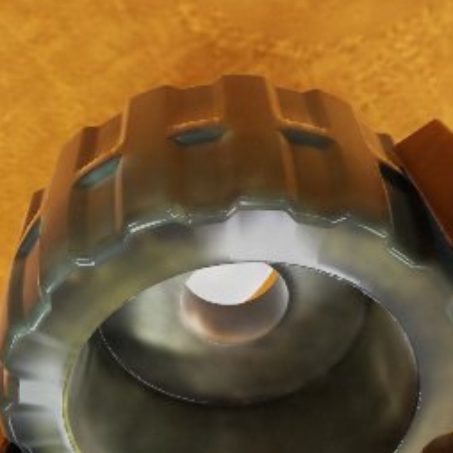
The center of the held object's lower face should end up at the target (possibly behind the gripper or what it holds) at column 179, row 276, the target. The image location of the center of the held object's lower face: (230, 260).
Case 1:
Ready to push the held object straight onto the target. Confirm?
No. Shift the held object 8 mm to the left and 3 mm further from the camera. Then push it straight on.
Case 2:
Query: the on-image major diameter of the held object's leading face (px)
410
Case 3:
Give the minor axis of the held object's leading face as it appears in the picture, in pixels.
335
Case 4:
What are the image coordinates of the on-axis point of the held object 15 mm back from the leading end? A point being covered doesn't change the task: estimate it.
(236, 326)
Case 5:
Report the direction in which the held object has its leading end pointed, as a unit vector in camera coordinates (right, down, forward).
[-0.08, -0.48, 0.87]
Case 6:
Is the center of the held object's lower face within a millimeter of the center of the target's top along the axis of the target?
yes
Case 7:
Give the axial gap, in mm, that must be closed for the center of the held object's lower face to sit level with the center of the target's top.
1 mm
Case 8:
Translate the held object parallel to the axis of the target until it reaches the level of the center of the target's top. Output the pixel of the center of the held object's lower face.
(229, 257)
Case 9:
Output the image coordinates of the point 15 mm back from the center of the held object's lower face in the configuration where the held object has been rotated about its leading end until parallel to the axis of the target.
(235, 324)
